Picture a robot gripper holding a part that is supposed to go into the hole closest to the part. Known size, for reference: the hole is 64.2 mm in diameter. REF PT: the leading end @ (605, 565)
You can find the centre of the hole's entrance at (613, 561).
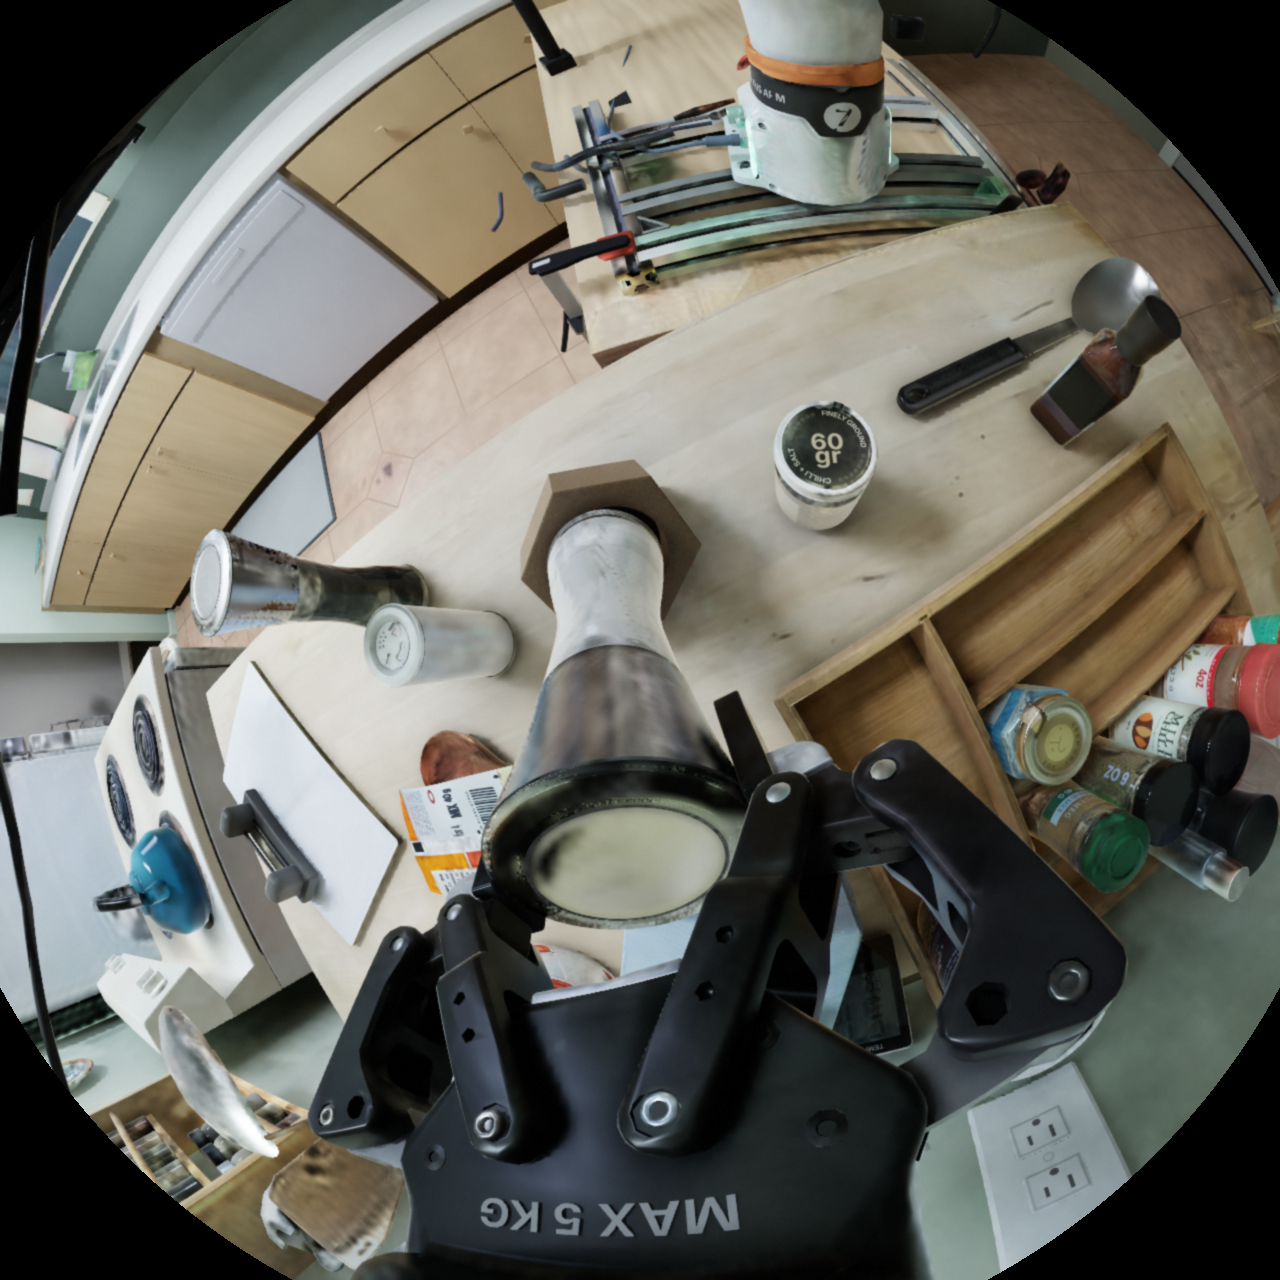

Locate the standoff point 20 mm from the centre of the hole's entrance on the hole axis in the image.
(619, 576)

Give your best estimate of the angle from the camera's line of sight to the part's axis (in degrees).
20 deg

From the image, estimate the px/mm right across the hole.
1.8

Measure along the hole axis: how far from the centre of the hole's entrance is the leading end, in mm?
5.8 mm

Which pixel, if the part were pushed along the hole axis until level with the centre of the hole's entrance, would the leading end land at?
(603, 561)

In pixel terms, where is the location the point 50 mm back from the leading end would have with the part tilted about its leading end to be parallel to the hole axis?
(622, 609)

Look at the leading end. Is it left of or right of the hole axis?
Left

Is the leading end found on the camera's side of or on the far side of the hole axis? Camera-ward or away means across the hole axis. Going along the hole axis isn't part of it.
Camera's side

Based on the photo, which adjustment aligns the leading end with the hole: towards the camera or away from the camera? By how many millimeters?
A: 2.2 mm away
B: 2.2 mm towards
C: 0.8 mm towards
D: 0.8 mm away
A

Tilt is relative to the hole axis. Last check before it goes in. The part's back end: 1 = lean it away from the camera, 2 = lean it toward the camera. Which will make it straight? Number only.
1

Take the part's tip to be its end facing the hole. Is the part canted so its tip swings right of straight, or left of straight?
Right

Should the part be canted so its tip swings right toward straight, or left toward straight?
Left
